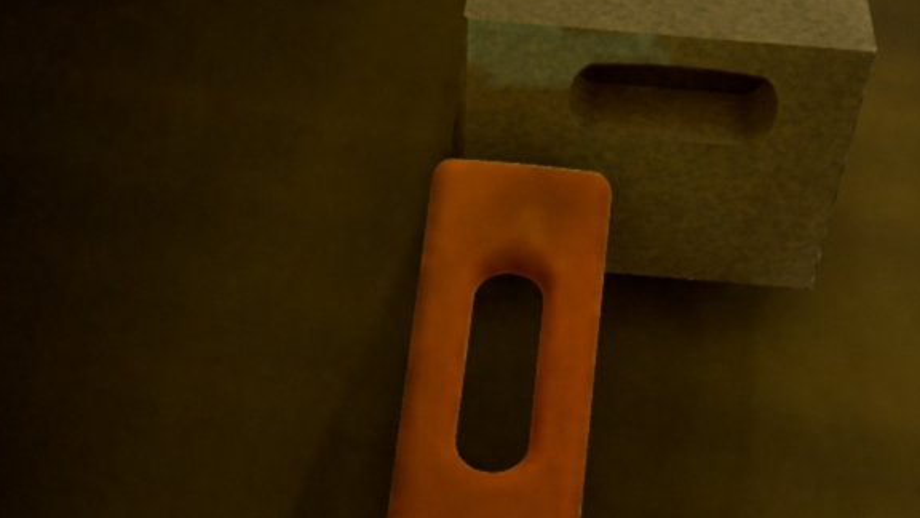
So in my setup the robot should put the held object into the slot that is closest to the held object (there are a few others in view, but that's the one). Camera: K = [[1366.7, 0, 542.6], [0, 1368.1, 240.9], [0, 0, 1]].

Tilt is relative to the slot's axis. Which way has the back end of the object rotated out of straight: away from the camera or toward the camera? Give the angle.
Away from the camera, 16°
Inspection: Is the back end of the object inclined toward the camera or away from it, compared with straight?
The back end is inclined 16° away from the camera.
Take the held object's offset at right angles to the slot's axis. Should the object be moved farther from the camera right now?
Yes
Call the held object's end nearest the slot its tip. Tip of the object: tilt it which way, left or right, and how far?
2° to the left
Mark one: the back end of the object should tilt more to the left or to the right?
right
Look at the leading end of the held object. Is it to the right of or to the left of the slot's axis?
Left
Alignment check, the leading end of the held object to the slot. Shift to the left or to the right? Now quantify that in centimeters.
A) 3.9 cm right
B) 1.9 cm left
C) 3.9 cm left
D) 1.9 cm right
D
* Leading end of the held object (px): (523, 169)
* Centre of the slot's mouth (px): (672, 104)
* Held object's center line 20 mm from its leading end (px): (507, 309)
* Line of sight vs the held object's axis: 57°
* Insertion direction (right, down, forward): [0.06, -0.69, 0.72]
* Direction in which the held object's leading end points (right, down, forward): [0.09, -0.86, 0.50]
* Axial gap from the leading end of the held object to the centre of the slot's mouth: 1.7 cm
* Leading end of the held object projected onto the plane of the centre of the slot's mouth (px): (532, 89)
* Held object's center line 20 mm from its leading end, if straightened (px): (511, 281)
